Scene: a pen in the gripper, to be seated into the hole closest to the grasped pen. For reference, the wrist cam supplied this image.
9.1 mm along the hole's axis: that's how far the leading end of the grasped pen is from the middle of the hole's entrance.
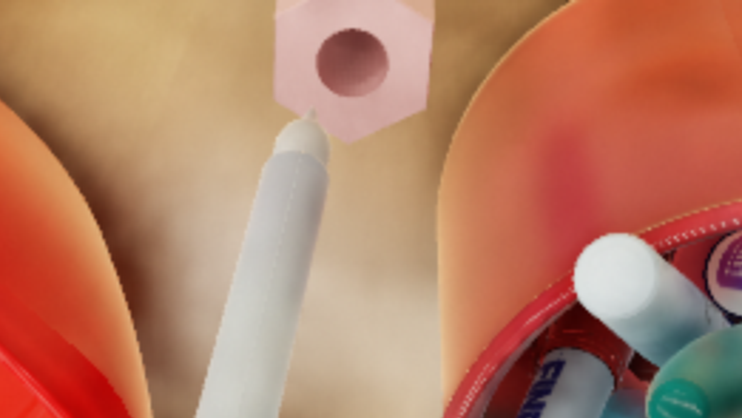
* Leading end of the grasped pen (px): (313, 107)
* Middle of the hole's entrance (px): (352, 63)
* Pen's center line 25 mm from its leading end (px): (280, 239)
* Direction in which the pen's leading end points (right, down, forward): [0.14, -0.76, 0.63]
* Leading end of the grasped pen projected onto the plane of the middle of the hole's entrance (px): (316, 74)
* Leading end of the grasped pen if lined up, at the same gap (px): (350, 96)
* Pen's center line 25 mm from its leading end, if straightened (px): (304, 211)
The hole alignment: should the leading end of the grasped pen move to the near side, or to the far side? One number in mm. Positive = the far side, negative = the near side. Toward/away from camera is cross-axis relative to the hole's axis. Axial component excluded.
-1.8
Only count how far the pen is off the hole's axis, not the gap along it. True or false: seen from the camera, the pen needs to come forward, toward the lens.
True
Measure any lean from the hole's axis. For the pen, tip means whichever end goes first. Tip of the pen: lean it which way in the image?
Left
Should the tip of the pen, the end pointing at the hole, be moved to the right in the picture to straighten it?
No
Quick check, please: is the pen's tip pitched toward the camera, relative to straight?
Yes
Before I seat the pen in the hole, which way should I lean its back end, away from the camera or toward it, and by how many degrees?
Toward the camera, by 10 degrees.
